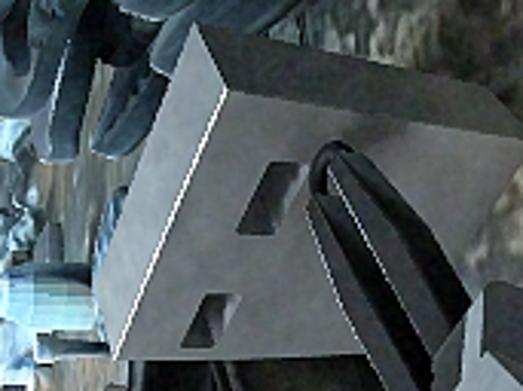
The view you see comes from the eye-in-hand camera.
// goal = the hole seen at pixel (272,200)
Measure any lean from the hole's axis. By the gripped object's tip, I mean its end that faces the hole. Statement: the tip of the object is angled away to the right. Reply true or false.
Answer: true
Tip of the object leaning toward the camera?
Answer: No
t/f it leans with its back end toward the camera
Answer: true
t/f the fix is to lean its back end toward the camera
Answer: false
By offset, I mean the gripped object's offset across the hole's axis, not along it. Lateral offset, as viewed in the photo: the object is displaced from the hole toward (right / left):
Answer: Right
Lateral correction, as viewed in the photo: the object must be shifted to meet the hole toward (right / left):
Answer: Left
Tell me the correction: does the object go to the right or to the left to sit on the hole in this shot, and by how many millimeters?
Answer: To the left, 13.6 millimeters
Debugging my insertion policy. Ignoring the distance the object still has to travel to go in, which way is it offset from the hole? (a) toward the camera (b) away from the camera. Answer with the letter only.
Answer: a
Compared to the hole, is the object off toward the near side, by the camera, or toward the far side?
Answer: Toward the near side, 7.1 mm.
